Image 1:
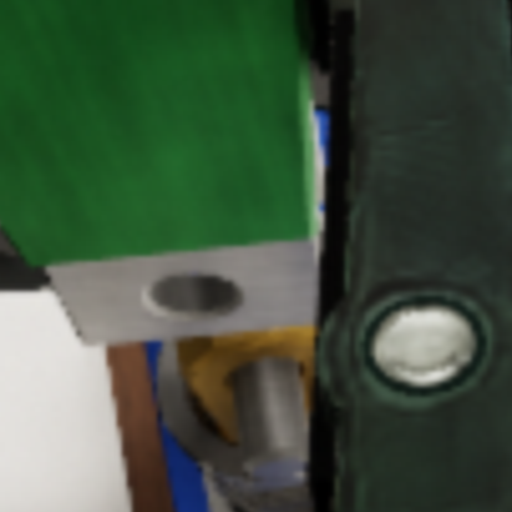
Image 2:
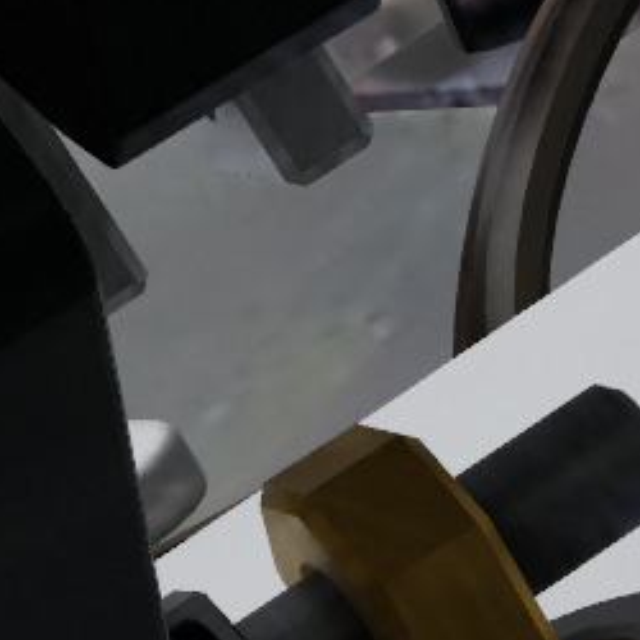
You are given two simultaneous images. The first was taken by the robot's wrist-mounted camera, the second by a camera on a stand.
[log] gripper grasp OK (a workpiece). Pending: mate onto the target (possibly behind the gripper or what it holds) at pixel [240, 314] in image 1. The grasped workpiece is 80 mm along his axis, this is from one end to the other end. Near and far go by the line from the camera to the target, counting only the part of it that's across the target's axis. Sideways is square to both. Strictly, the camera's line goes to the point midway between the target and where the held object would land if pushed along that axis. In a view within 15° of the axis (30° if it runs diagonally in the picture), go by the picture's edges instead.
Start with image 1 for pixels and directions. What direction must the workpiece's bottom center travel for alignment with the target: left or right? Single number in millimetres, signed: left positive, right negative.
-0.2
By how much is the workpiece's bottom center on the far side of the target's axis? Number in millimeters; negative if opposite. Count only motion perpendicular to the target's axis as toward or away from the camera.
0.3
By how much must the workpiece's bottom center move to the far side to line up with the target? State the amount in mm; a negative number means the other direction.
-0.3
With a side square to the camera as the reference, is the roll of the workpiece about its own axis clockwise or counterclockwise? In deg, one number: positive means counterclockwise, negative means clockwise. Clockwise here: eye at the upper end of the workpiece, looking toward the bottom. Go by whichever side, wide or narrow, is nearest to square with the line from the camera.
-14.5
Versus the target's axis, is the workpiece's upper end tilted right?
Yes
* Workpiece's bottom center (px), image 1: [205, 255]
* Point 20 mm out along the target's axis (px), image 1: [195, 233]
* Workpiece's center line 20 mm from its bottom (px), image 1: [170, 150]
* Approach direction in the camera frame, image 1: [0.26, 0.55, 0.80]
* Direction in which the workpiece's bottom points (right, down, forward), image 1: [0.18, 0.58, 0.79]
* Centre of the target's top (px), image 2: [331, 458]
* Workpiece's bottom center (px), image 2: [191, 230]
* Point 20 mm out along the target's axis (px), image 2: [143, 145]
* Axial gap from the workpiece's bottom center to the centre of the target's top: 14.8 mm
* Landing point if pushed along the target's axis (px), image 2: [329, 460]
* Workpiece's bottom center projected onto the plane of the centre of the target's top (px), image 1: [237, 313]
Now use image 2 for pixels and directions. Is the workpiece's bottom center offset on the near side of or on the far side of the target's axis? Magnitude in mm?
Near side, 0.3 mm
